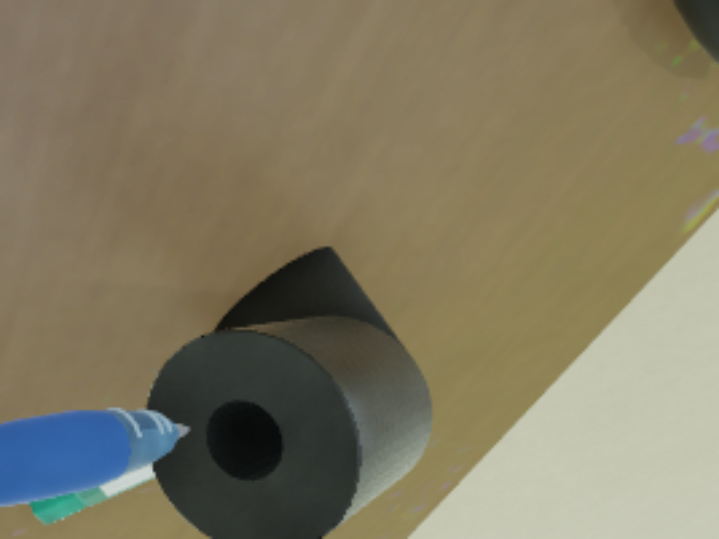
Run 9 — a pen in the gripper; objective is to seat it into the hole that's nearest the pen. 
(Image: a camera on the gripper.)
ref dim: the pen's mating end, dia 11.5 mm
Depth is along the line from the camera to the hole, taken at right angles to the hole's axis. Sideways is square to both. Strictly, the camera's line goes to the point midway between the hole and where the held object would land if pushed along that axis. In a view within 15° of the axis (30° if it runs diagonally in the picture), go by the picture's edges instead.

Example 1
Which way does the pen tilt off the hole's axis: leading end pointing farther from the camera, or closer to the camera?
Closer
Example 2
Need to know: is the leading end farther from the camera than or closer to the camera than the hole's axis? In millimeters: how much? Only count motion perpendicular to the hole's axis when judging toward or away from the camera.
Farther, 4 mm
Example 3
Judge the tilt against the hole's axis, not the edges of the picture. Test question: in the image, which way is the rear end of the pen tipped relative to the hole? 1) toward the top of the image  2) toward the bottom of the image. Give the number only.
1
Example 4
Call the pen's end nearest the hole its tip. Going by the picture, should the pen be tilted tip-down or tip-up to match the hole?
tip-up
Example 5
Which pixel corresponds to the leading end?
(187, 429)
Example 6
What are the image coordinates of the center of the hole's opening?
(243, 440)
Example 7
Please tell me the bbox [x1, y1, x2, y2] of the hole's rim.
[206, 400, 282, 480]
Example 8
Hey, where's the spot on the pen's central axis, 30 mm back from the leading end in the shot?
(51, 455)
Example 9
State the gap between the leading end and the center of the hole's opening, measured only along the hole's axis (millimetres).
9 mm
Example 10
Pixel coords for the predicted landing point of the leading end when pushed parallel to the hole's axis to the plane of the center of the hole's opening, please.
(210, 421)
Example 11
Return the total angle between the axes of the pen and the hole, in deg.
16 degrees
